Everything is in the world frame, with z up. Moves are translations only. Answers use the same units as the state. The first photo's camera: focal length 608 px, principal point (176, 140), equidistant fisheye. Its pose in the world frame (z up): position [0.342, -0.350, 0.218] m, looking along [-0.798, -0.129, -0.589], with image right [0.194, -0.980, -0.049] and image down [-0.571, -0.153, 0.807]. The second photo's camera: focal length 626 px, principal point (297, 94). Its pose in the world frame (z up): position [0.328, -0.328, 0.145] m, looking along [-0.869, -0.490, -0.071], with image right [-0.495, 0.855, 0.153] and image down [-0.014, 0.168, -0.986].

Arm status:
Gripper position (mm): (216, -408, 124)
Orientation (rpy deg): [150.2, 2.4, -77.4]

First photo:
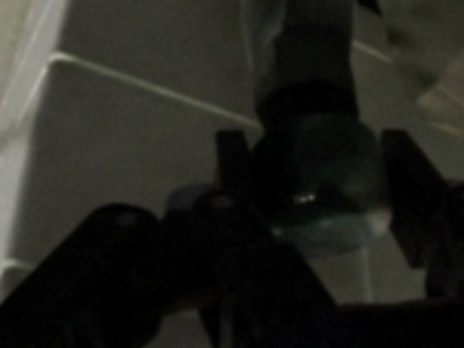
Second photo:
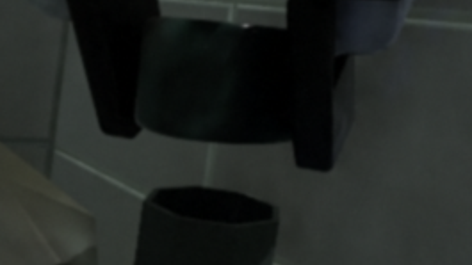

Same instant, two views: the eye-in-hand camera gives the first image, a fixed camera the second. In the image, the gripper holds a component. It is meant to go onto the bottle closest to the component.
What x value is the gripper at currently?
216
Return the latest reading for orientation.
[150.2, 2.4, -77.4]
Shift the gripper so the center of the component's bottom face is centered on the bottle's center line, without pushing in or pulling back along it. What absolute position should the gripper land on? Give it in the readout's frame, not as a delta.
(212, -410, 124)
